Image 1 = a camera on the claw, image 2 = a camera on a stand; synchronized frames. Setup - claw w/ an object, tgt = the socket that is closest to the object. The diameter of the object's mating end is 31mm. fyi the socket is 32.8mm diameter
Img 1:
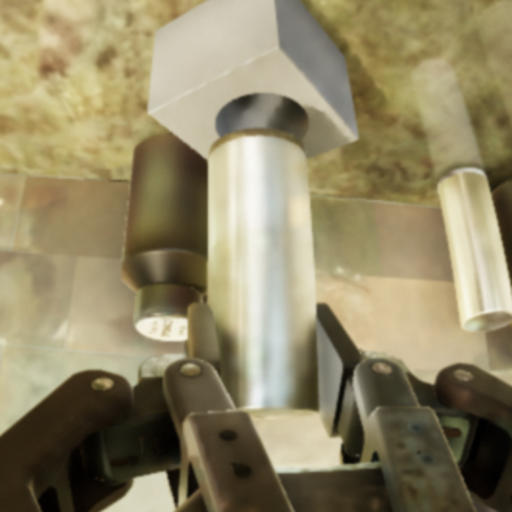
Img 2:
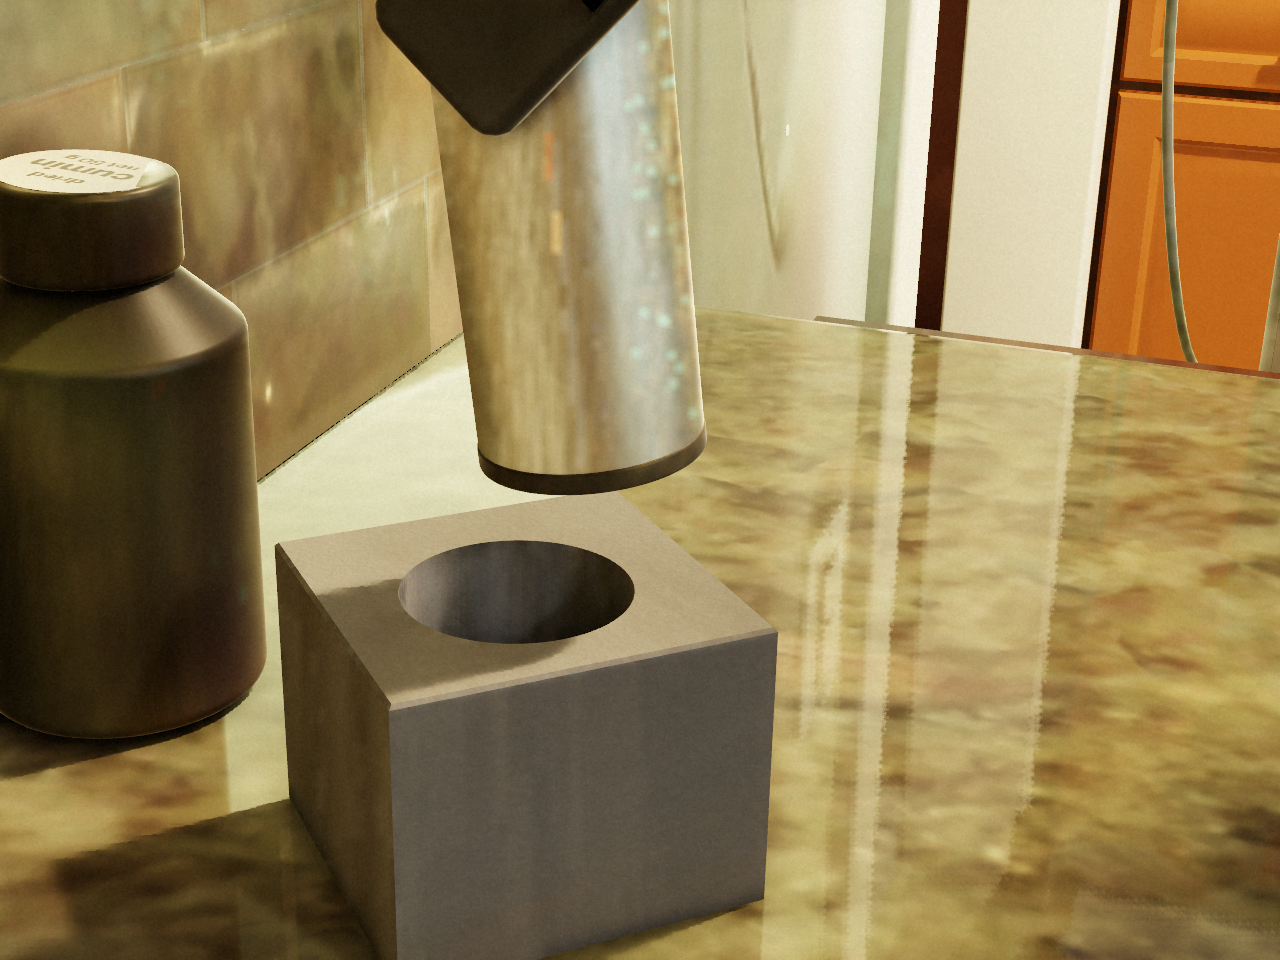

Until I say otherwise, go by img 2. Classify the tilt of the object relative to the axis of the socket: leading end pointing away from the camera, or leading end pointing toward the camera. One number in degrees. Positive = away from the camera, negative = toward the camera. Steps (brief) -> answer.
Leading end at x=593, y=451
30 mm back along its center line: x=568, y=236
If it were straight, that would be at x=595, y=236
The difference has a component of 0.6 px away from the camera
At about 2.08 px/mm, that's 0.6 / 2.08 = 0.3 mm
Its tail end leans asin(0.3 / 30) = 1° that way, so its leading end points toward the camera
=> -1

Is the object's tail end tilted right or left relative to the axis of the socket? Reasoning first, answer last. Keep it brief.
Leading end at x=593, y=451
30 mm back along its center line: x=568, y=236
If it were straight, that would be at x=595, y=236
The difference has a component of 26.7 px left
At about 7.72 px/mm, that's 26.7 / 7.72 = 3.5 mm
Its tail end leans asin(3.5 / 30) = 7° that way, so its leading end points right
=> left
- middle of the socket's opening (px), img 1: x=262, y=124
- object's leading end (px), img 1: x=256, y=154
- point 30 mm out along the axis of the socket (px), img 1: x=265, y=197
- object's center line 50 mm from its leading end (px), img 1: x=262, y=309
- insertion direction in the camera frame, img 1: [0.06, -0.89, 0.46]
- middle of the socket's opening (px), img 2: x=516, y=589
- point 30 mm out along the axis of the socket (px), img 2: x=515, y=386
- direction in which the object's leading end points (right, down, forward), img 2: [0.10, 0.92, 0.38]
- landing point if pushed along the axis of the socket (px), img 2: x=591, y=587
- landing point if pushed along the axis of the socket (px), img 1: x=255, y=105
